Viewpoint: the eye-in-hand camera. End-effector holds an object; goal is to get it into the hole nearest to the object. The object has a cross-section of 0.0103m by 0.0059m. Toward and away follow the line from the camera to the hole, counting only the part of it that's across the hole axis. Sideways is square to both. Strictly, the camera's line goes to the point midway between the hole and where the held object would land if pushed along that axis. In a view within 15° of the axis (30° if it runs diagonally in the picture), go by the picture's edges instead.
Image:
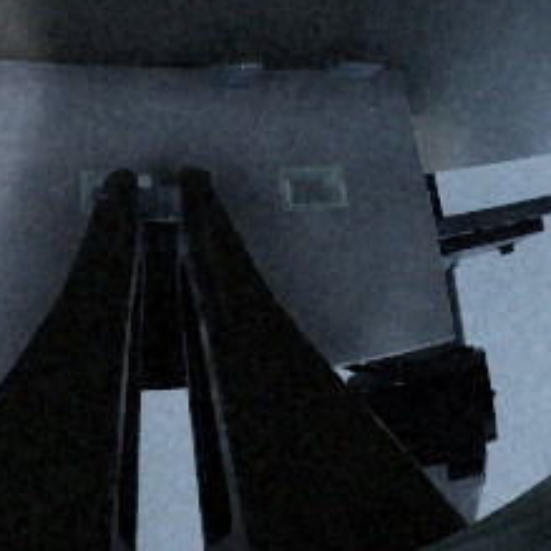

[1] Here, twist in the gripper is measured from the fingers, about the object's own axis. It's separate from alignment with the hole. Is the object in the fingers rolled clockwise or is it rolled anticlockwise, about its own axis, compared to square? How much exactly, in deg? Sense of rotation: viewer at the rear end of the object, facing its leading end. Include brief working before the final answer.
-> Across its leading end, its midline runs from [157, 221] to [157, 189]
Square in the fingers, that would run from [157, 221] to [156, 189]
So it's rolled about 2° clockwise
So: 2 degrees clockwise
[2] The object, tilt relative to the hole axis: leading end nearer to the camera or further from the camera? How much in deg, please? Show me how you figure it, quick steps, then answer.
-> If it were straight, the object would be seen about 17° from end-on
It's seen about 1° from end-on
Its rear end leans 17 - 1 = 16° nearer to the camera, so its leading end points further from the camera
So: 16 degrees further
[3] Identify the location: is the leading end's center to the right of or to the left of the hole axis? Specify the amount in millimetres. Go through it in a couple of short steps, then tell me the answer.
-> Leading end at [157, 205], hole at [119, 194]
Gap along the axis ≈ 3.5 mm
Pushed straight in, it lands at [153, 209]
Its miss has a component of 36.9 px to the right
Scale that way ≈ 5.41 px/mm
Offset = 36.9 / 5.41 = 6.8 mm
So: 6.8 mm right
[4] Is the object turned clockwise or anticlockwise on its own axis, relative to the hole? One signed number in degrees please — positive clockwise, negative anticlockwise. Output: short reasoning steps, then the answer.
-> Across its leading end, its midline runs from [157, 221] to [157, 189]
Matched to the hole, that would run from [157, 221] to [156, 189]
So it's rolled about 2° clockwise
So: 2
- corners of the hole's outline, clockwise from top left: [88, 175], [149, 176], [151, 212], [88, 212]
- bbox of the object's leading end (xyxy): [128, 189, 186, 221]
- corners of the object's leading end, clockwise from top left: [128, 189], [186, 189], [186, 221], [128, 221]
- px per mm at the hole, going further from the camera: 5.1
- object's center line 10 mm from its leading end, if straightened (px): [168, 192]
